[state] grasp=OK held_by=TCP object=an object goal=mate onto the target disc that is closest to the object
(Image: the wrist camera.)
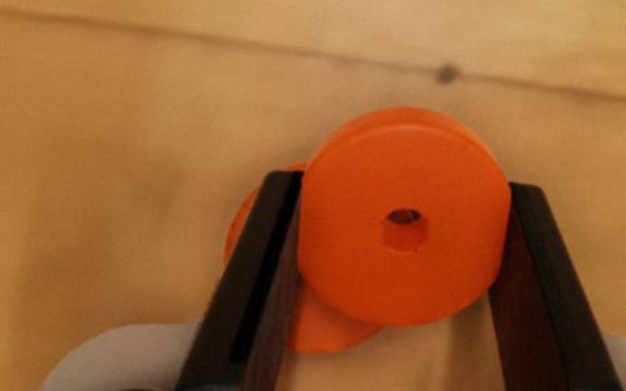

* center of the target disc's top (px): [323, 257]
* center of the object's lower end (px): [403, 204]
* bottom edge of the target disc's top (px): [322, 355]
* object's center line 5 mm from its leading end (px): [403, 218]
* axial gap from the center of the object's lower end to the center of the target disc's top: 12.6 mm
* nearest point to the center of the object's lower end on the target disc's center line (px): [315, 281]
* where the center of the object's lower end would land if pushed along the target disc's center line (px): [399, 190]

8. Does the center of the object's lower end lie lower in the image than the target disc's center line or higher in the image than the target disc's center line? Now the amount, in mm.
higher, 12.8 mm

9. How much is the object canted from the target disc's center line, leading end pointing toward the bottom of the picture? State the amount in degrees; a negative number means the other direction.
-15

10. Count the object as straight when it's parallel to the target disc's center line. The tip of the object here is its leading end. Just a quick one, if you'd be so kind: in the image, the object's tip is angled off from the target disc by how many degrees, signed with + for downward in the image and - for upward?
-15°

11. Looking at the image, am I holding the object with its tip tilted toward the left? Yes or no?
No

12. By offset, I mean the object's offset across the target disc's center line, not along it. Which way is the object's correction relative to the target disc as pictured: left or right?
Left
